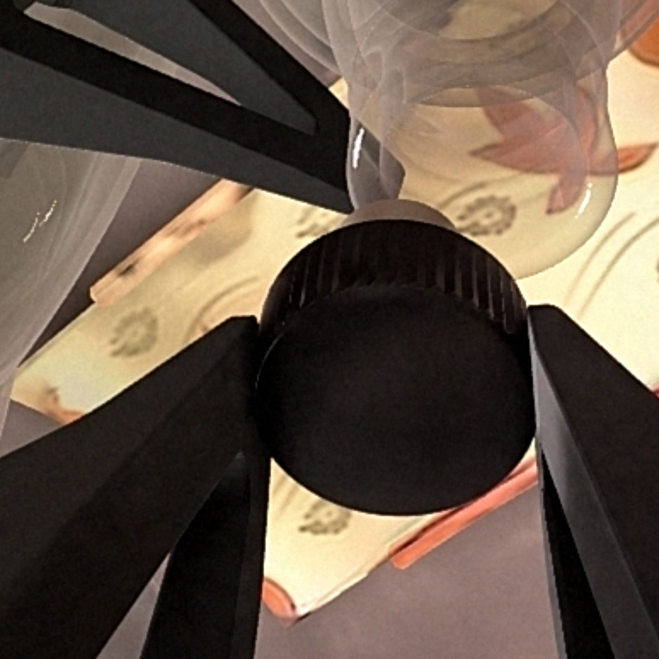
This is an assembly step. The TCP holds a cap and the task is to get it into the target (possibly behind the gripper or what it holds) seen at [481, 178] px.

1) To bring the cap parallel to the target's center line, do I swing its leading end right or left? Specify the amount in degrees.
1° right
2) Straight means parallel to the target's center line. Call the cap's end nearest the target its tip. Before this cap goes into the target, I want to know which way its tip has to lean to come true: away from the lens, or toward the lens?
Toward the lens
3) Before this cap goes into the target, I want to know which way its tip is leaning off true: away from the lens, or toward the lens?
Away from the lens
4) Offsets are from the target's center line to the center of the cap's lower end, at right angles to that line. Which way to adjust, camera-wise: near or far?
Near.
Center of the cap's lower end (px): [397, 252]
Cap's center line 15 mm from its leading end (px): [395, 331]
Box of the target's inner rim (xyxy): [377, 87, 585, 262]
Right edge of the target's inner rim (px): [587, 179]
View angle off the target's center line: 32°
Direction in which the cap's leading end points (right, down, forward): [0.09, -0.42, 0.90]
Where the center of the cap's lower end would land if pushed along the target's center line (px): [398, 246]
